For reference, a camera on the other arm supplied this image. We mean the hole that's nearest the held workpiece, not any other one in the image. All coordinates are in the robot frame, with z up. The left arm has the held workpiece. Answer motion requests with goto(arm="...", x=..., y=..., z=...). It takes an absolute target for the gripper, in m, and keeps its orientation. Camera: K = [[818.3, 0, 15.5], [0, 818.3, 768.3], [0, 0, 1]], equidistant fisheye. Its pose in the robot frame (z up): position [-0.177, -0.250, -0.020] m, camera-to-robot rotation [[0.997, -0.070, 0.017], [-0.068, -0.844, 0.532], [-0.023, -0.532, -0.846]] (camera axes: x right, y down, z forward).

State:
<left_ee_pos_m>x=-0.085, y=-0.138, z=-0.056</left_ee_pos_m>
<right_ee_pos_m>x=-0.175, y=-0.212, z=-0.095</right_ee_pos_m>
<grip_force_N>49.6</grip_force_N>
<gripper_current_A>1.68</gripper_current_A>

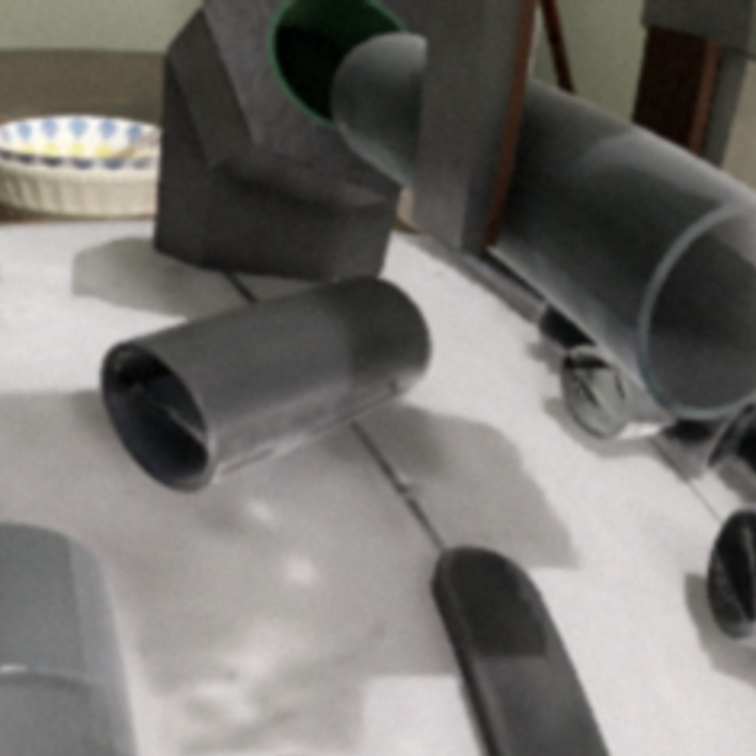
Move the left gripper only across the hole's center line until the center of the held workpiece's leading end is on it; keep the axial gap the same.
goto(arm="left", x=-0.092, y=-0.133, z=-0.045)
